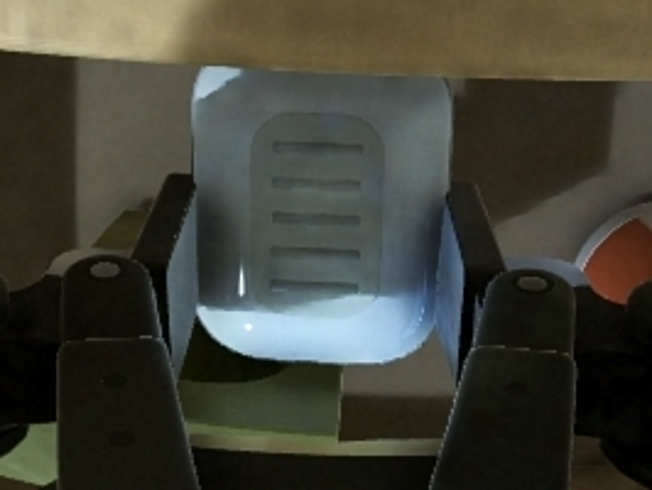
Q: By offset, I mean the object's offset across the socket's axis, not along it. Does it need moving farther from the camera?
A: Yes.
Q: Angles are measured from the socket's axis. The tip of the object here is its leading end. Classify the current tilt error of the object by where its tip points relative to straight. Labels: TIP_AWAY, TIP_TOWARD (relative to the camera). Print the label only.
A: TIP_TOWARD
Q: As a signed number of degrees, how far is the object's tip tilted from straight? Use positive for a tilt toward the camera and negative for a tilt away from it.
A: +4°
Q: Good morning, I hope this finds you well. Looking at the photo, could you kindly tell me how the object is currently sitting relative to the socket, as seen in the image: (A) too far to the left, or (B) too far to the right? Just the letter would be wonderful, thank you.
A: B
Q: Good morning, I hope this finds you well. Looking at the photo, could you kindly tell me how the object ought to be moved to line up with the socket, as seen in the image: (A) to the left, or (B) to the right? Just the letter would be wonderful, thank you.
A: A
